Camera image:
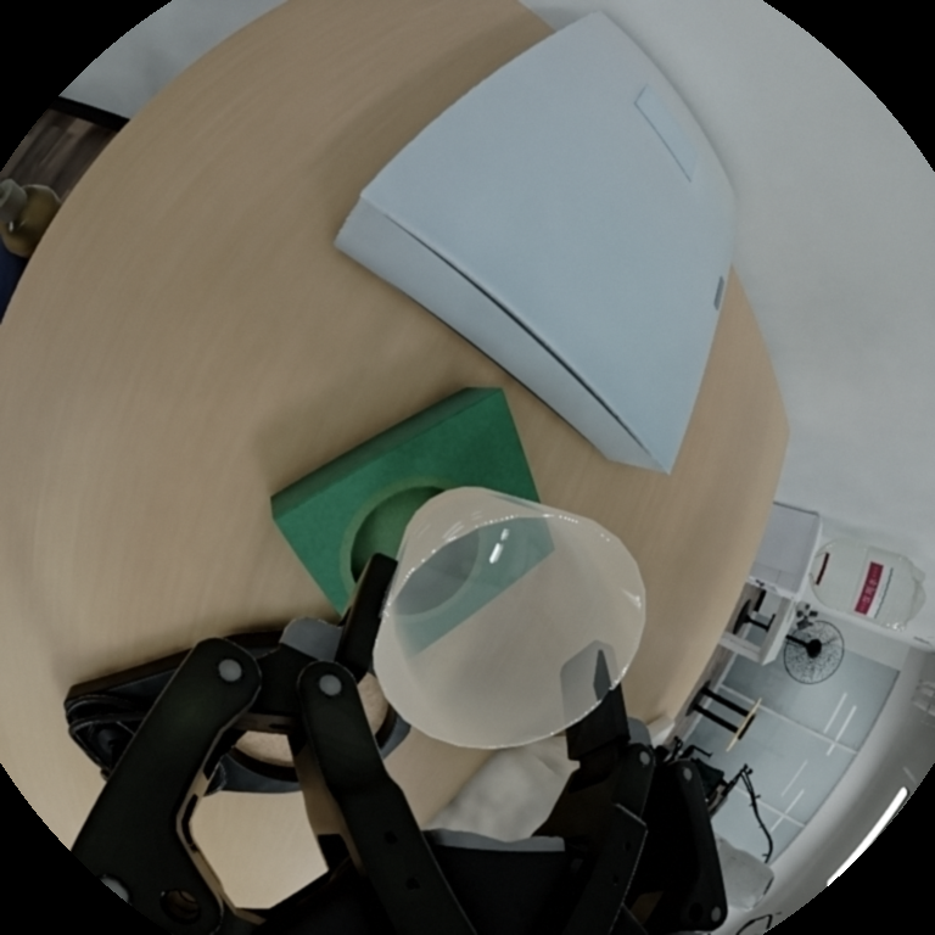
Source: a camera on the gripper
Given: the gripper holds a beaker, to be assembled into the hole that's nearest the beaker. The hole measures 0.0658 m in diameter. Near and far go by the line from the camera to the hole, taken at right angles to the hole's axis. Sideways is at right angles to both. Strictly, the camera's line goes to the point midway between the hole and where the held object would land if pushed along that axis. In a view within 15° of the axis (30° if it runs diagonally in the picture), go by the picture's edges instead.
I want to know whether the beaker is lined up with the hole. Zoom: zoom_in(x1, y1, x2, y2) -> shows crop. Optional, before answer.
zoom_in(250, 350, 670, 770)
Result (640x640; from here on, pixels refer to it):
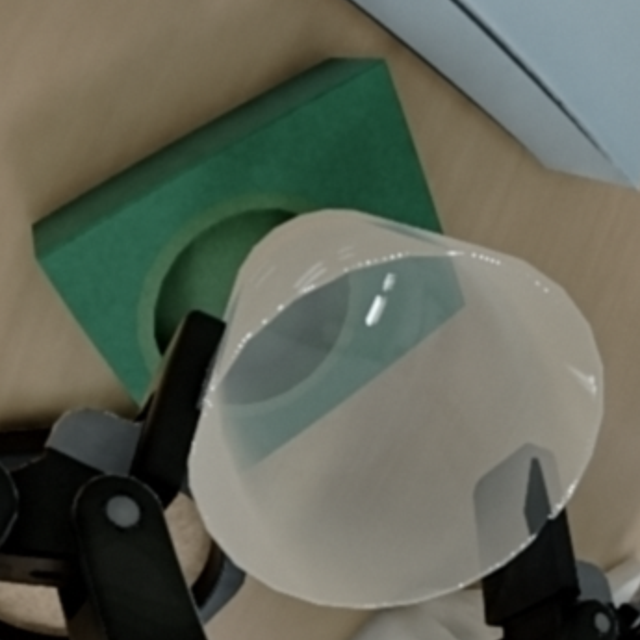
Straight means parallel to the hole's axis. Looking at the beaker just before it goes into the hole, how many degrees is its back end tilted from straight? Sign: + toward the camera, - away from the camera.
+19°
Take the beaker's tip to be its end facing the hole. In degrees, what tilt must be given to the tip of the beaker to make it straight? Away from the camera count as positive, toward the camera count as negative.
-19°
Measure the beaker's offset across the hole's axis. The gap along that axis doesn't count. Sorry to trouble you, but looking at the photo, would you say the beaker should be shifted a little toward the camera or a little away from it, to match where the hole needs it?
toward
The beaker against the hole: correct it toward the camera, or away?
toward the camera
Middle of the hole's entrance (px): x=258, y=312
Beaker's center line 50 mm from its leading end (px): x=373, y=383
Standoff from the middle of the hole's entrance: 17.7 mm
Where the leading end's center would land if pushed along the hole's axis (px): x=305, y=290
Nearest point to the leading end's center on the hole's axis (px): x=283, y=336
